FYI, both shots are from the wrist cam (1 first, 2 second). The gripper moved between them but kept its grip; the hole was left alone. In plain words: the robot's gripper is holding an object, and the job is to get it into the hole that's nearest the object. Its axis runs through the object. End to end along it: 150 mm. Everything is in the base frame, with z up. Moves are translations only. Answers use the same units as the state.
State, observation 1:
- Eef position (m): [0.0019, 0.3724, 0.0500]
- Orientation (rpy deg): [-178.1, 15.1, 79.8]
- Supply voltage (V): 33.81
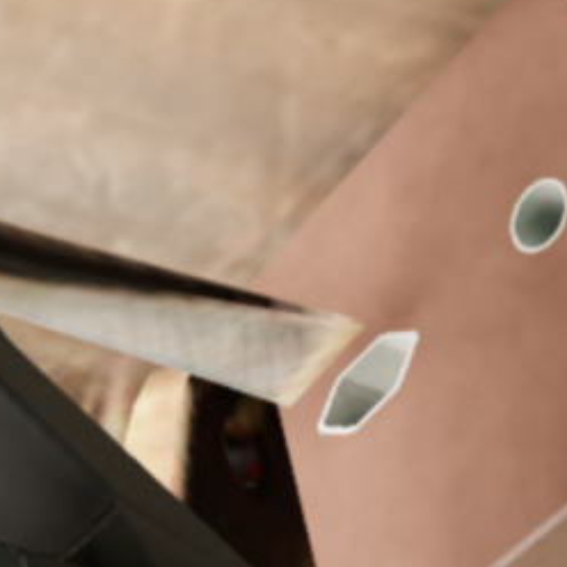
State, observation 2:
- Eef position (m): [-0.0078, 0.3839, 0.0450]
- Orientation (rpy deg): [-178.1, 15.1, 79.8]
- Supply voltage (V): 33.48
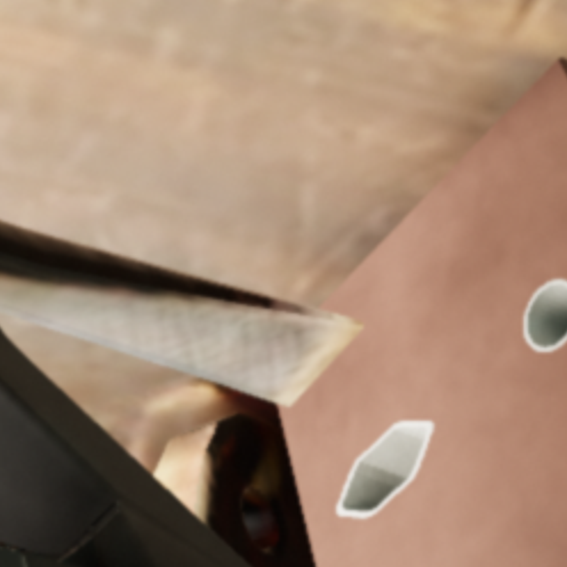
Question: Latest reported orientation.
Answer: [-178.1, 15.1, 79.8]

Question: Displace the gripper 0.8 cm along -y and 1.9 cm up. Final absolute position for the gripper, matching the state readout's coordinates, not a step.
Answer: [-0.0078, 0.3759, 0.0640]

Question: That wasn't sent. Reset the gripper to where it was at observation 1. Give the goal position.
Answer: [0.0019, 0.3724, 0.0500]
